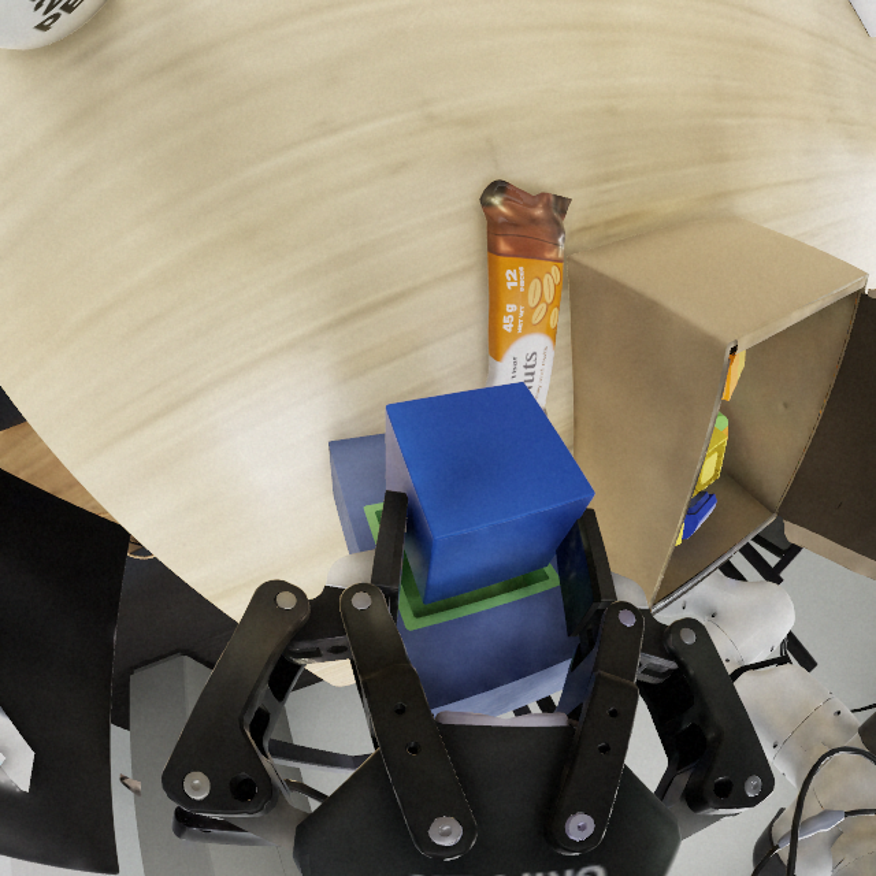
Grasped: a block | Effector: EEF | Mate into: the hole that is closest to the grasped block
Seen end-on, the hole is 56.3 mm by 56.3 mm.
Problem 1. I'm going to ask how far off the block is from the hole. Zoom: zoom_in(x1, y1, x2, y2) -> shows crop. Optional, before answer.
zoom_in(310, 350, 640, 680)
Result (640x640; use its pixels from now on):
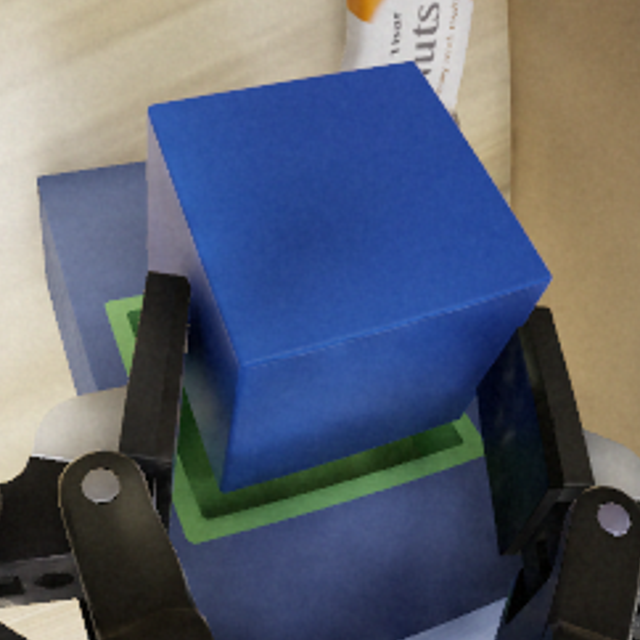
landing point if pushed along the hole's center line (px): [295, 379]
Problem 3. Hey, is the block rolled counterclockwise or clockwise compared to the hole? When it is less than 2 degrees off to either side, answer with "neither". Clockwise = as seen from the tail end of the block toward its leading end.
neither
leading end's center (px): [300, 348]
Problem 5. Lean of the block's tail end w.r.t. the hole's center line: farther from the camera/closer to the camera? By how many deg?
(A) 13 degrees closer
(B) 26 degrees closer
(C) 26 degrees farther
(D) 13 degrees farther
A
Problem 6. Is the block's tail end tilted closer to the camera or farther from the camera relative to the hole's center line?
closer
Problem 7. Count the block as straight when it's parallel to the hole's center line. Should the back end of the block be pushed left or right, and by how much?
Left, 3°
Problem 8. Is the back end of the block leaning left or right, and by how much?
Right, 3°
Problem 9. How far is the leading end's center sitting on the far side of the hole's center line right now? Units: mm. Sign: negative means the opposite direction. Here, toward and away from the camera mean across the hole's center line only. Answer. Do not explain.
-0.1
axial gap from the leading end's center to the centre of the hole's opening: 9.9 mm
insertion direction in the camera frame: [-0.08, 0.81, 0.58]
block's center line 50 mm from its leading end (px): [343, 190]
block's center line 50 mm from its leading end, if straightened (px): [336, 143]
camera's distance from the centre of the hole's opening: 18.2 cm
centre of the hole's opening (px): [288, 377]
